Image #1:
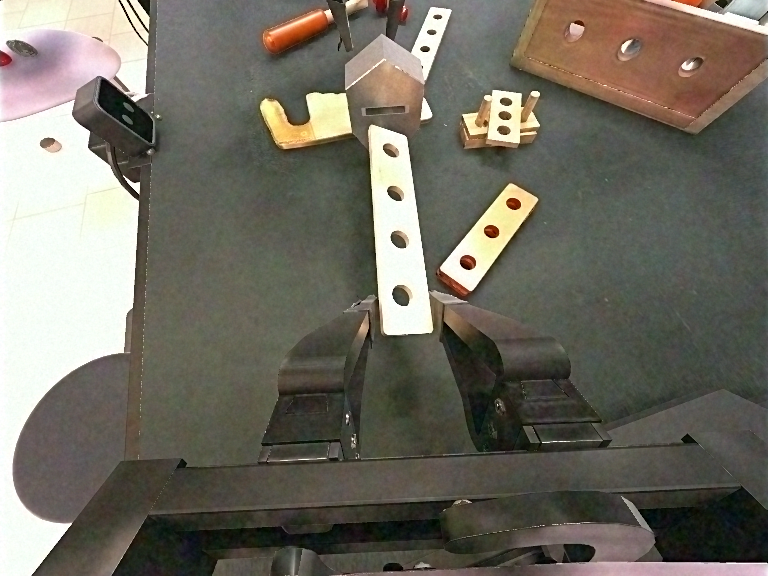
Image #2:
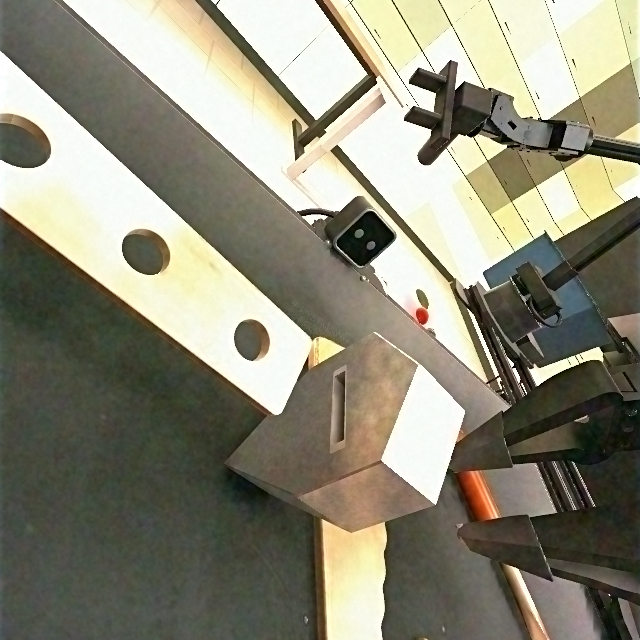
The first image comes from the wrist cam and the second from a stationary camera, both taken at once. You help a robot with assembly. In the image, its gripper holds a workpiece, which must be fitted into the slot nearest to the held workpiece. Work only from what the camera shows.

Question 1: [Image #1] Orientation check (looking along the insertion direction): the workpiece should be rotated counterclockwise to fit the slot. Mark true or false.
True
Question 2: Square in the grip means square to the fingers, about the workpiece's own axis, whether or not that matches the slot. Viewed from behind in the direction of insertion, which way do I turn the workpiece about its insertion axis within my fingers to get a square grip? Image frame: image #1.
Anticlockwise
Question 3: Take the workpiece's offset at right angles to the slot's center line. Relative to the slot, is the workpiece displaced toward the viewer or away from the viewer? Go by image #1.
Away from the viewer
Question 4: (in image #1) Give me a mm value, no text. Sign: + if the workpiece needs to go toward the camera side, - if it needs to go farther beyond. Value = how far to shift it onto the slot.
3.1
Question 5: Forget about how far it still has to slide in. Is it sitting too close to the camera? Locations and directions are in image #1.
No
